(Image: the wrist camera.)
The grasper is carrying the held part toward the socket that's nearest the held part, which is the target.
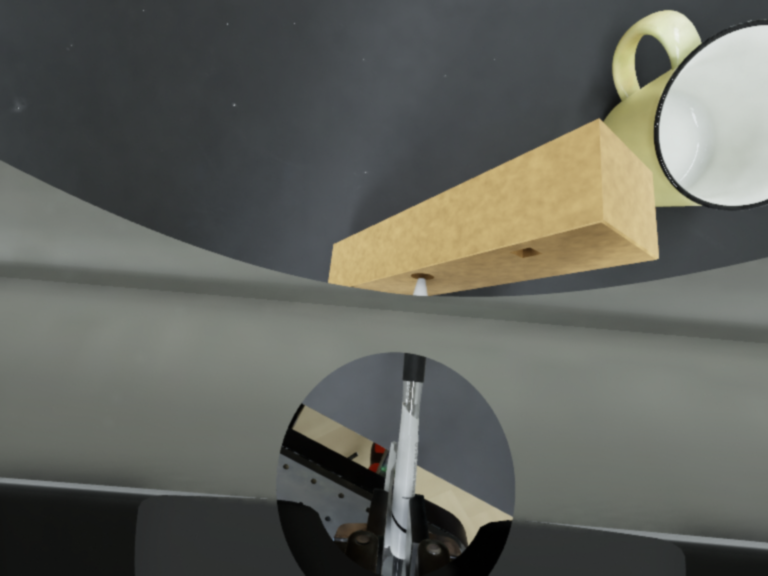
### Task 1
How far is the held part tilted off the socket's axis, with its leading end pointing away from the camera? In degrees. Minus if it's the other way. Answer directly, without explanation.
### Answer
-1
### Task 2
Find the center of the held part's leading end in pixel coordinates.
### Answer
(421, 278)
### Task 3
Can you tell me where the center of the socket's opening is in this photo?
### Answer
(422, 276)
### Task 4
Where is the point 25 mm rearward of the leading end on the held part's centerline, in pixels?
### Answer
(417, 325)
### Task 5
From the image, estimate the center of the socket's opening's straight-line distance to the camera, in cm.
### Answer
18.9 cm
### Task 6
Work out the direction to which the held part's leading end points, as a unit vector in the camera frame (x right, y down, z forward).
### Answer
[0.10, -0.97, 0.21]
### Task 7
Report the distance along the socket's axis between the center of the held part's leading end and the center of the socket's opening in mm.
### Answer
0.3 mm
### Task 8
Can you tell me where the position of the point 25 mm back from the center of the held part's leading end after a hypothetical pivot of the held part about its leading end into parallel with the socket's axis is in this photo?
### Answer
(417, 325)
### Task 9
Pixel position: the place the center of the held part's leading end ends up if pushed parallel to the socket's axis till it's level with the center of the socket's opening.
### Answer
(421, 278)
